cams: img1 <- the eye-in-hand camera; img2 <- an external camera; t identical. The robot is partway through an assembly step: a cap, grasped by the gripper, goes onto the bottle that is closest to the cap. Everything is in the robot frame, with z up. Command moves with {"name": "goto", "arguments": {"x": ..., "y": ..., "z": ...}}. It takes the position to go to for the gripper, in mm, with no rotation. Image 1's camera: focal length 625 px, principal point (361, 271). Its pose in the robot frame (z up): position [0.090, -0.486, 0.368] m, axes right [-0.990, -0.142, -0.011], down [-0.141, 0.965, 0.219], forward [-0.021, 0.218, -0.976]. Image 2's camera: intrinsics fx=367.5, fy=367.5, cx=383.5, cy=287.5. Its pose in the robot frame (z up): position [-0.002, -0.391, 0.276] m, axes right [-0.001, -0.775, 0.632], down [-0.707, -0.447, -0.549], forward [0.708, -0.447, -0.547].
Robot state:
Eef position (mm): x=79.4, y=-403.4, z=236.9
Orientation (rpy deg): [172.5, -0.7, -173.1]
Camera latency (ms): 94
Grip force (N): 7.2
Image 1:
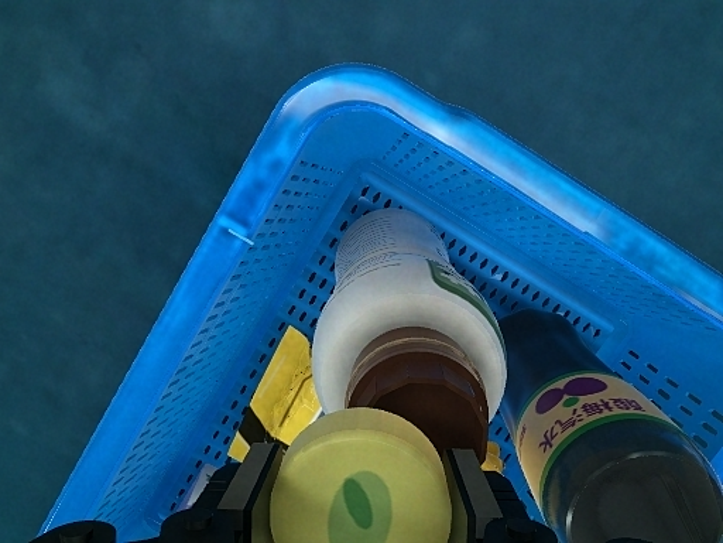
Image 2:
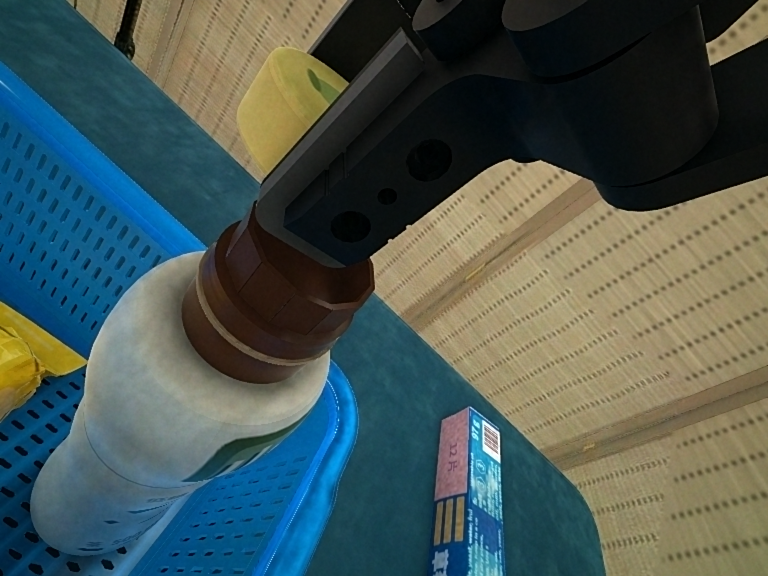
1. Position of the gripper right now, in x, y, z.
x=79.4, y=-403.4, z=236.9
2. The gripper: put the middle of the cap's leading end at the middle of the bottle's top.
{"name": "goto", "arguments": {"x": 65.6, "y": -412.2, "z": 227.5}}
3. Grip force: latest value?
7.2 N
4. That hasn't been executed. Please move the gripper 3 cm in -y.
{"name": "goto", "arguments": {"x": 79.4, "y": -433.4, "z": 236.9}}
